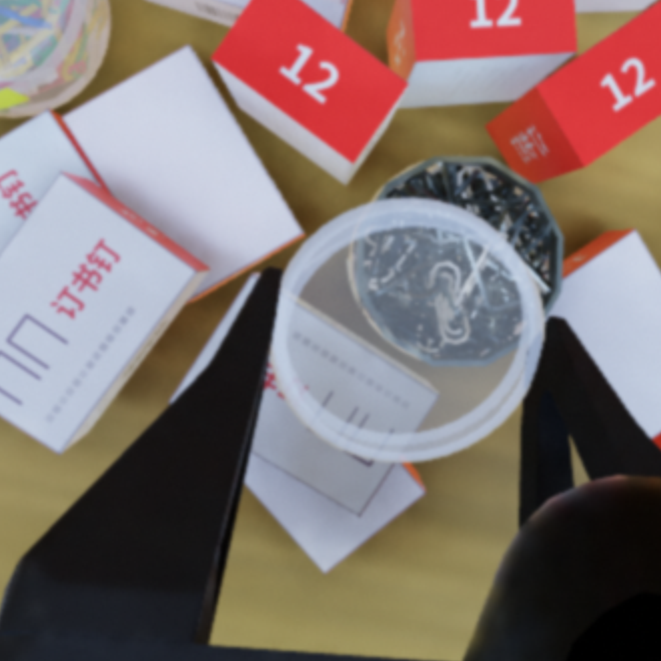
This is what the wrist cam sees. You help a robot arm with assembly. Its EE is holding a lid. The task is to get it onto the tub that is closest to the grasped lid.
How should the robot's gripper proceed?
Swing the lid's tail end 16 deg up in the image, pivoting on its leading end. Move the lid 14.7 mm right and 13.7 mm up in the image. Then slide it straight on.
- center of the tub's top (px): [462, 262]
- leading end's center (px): [406, 329]
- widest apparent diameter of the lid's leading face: 265 px
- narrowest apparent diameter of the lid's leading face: 244 px
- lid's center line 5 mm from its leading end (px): [408, 339]
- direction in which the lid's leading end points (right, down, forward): [-0.13, -0.40, 0.91]
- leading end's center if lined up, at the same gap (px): [475, 263]
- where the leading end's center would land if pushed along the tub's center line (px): [398, 323]
